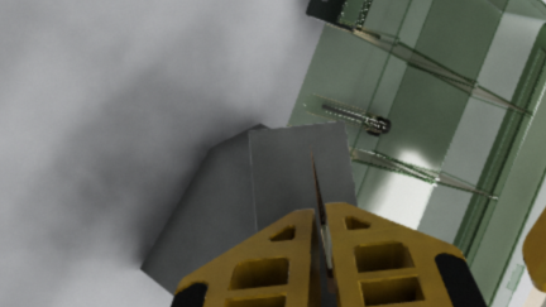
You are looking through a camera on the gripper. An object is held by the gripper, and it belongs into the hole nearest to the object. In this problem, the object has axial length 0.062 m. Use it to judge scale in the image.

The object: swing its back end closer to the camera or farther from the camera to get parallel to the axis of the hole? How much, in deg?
farther, 13.6°

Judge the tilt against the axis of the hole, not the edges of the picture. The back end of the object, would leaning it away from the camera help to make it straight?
Yes

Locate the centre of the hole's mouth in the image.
(324, 212)

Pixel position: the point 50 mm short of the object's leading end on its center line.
(313, 147)

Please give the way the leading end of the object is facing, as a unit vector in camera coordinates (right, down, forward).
[-0.07, 0.24, 0.97]

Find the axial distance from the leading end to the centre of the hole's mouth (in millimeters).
8.0 mm

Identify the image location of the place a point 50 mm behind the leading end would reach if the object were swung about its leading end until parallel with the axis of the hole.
(310, 98)

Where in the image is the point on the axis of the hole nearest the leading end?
(323, 200)

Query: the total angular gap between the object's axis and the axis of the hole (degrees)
13.6°
